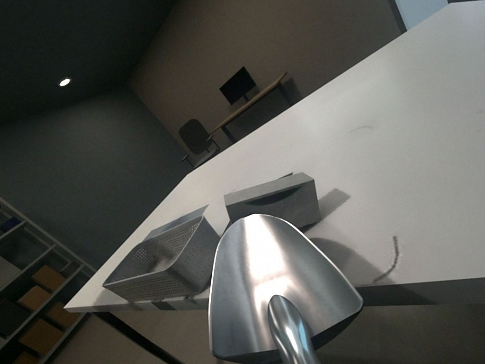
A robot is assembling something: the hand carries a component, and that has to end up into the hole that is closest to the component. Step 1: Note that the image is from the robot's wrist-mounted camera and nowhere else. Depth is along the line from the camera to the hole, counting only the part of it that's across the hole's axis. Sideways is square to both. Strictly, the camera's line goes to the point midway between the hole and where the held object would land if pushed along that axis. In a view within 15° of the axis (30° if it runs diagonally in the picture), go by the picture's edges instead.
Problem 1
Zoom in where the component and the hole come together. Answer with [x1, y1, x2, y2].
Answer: [130, 84, 410, 364]
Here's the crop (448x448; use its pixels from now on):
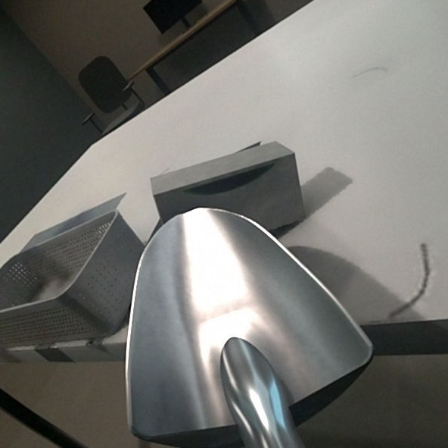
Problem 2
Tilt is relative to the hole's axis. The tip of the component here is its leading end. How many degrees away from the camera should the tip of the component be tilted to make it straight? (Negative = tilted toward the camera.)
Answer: 2°
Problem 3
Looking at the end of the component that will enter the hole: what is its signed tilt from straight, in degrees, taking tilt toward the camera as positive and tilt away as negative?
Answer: 2°
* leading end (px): (187, 212)
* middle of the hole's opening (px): (230, 183)
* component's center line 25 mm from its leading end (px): (194, 232)
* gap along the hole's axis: 13.6 mm
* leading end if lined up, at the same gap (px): (236, 190)
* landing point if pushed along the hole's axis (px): (184, 203)
